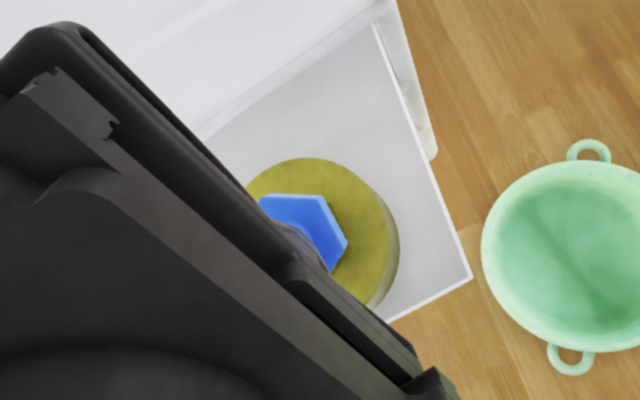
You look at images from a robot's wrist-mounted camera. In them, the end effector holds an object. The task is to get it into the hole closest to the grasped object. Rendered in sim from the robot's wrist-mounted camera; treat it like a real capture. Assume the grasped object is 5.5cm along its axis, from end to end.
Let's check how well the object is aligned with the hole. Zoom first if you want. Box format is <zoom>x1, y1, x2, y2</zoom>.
<zoom>190, 140, 390, 340</zoom>
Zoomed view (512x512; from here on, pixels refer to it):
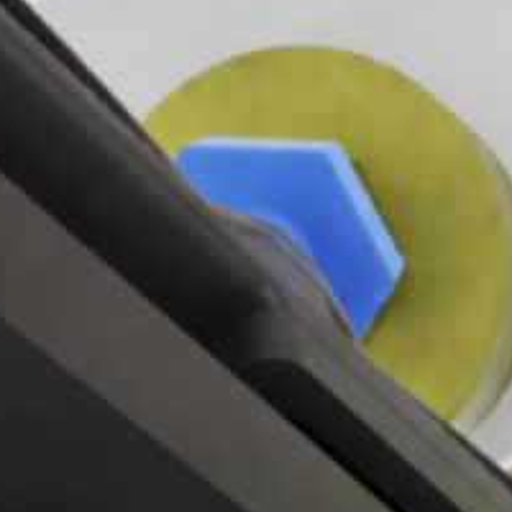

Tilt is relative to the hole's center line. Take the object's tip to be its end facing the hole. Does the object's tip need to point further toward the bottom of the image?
Yes

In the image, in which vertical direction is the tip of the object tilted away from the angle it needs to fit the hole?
Up

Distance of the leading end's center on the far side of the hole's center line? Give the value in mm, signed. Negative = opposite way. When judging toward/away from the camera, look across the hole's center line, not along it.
-6

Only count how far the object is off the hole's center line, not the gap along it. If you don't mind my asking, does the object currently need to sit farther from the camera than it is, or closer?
farther

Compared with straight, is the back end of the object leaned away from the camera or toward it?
Toward the camera

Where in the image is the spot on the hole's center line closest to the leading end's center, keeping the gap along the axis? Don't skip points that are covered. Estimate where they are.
(238, 257)

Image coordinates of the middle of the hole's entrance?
(278, 265)

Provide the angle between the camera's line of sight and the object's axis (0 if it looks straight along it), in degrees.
18

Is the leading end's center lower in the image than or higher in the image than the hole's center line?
higher

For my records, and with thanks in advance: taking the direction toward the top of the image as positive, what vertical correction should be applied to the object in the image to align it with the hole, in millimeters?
-1 mm

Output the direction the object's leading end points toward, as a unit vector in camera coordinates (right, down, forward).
[0.17, -0.11, 0.98]

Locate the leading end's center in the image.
(269, 256)

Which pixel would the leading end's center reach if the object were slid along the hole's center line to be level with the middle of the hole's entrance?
(307, 264)

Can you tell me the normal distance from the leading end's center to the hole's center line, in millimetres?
6
